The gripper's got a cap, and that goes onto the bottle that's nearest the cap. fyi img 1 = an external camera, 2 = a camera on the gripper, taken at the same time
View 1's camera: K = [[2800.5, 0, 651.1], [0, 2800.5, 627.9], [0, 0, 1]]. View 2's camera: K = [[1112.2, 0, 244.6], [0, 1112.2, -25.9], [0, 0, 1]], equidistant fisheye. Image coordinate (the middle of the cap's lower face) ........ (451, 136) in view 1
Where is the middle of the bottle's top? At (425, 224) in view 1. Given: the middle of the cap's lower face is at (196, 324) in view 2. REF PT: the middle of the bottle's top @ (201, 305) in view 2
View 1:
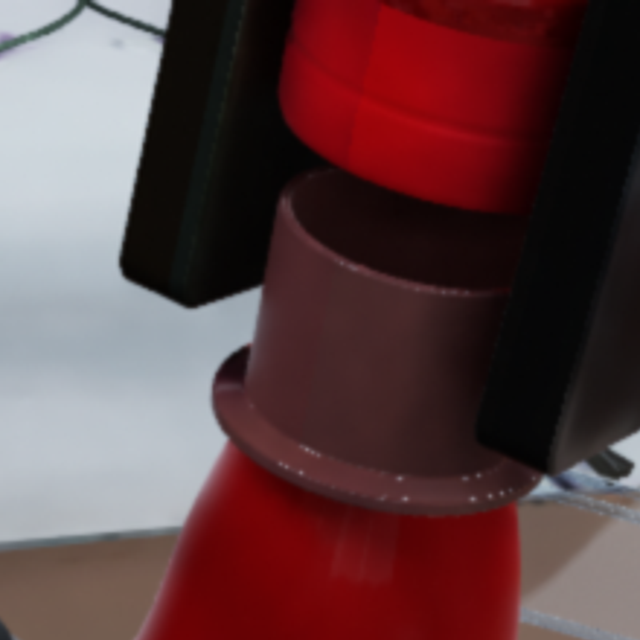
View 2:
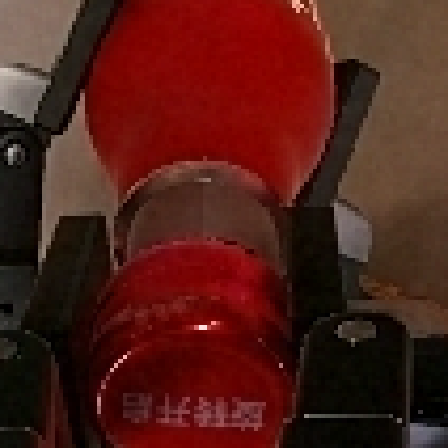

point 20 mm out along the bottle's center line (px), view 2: (198, 390)
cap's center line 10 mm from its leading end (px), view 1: (478, 18)
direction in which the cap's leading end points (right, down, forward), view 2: [-0.01, -0.29, 0.96]

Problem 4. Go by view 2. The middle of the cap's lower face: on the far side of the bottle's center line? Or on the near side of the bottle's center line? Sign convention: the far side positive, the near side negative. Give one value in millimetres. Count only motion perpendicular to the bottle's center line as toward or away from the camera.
-2

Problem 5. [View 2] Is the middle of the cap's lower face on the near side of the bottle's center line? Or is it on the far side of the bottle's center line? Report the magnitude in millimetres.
2 mm to the near side

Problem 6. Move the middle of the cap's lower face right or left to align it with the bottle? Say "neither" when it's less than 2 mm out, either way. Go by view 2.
neither
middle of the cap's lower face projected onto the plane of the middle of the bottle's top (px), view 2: (197, 295)
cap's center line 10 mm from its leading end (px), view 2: (195, 367)
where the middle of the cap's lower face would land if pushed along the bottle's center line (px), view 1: (433, 217)
